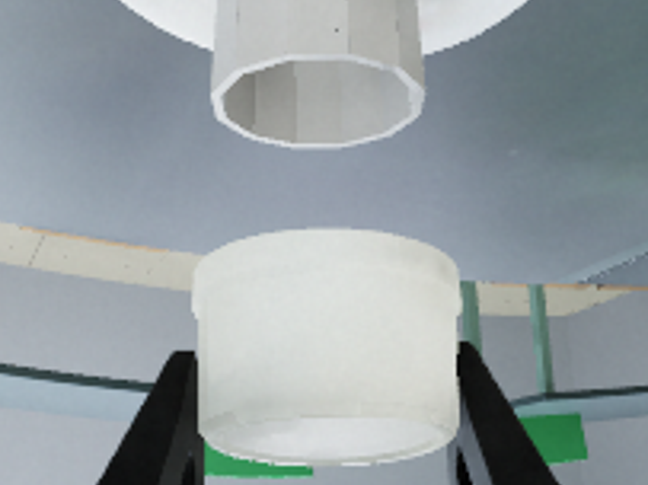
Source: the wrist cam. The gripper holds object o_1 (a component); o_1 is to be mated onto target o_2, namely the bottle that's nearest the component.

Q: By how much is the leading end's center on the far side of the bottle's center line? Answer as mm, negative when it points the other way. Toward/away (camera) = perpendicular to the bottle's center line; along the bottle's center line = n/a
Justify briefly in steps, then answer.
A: Leading end at [326, 281], bottle at [318, 106]
Gap along the axis ≈ 23.8 mm
Pushed straight on, it lands at [324, 140]
Its miss has a component of 34.1 px away from the camera
Scale that way ≈ 2.68 px/mm
Offset = 34.1 / 2.68 = 12.7 mm
=> +12.7
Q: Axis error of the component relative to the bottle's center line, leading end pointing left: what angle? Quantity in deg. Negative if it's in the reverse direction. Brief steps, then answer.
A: Leading end at [326, 281]
20 mm back along its center line: [330, 405]
If it were straight, that would be at [329, 410]
The difference has a component of 1.2 px right
At about 7.02 px/mm, that's 1.2 / 7.02 = 0.2 mm
Its rear end leans asin(0.2 / 20) = 1° that way, so its leading end points left
=> +1
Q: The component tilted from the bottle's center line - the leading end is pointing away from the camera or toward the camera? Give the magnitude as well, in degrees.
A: 10° away
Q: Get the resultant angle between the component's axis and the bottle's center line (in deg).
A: 10
